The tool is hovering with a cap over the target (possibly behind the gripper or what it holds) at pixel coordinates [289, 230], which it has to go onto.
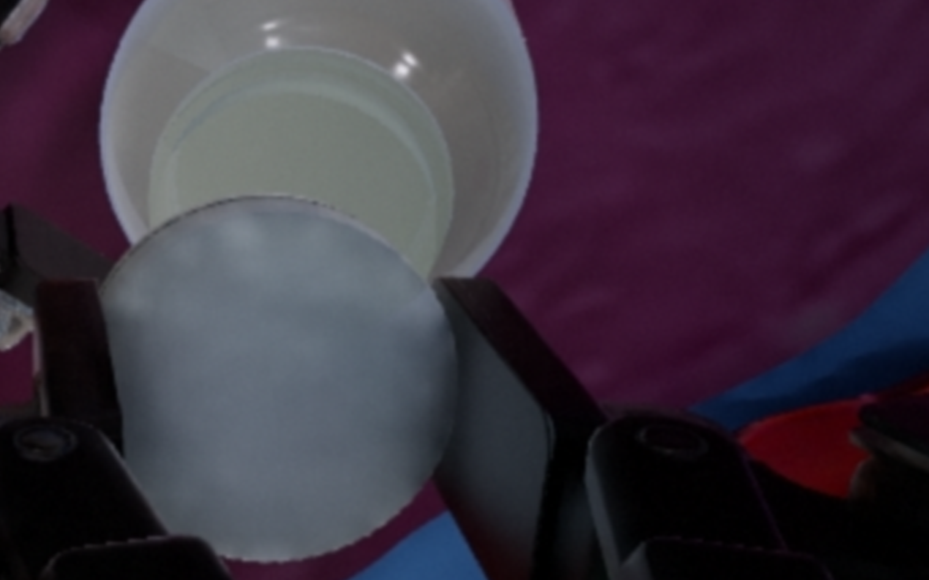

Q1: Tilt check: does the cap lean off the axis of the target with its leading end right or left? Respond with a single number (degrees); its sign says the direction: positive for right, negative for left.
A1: -11.1
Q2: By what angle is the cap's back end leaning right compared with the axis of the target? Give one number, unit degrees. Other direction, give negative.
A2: 11.1
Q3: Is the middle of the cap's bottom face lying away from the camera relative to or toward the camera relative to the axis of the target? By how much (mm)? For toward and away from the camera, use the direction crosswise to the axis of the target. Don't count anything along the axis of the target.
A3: away, 8 mm
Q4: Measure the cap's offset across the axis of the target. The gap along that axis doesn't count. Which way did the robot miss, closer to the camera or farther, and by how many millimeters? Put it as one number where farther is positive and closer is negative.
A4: +8 mm
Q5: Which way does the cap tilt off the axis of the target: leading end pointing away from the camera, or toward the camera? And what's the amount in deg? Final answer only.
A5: away, 7.3 degrees
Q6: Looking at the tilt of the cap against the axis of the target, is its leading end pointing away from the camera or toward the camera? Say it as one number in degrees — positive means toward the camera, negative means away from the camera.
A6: -7.3
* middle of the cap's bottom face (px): (256, 362)
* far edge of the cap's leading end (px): (233, 525)
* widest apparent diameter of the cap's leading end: 355 px
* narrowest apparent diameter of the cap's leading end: 331 px
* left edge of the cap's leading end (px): (82, 340)
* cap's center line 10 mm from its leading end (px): (270, 391)
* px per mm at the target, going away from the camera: 7.6
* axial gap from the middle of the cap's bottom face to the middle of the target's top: 24 mm
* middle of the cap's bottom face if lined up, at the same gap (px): (279, 295)
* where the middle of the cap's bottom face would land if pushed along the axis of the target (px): (269, 291)
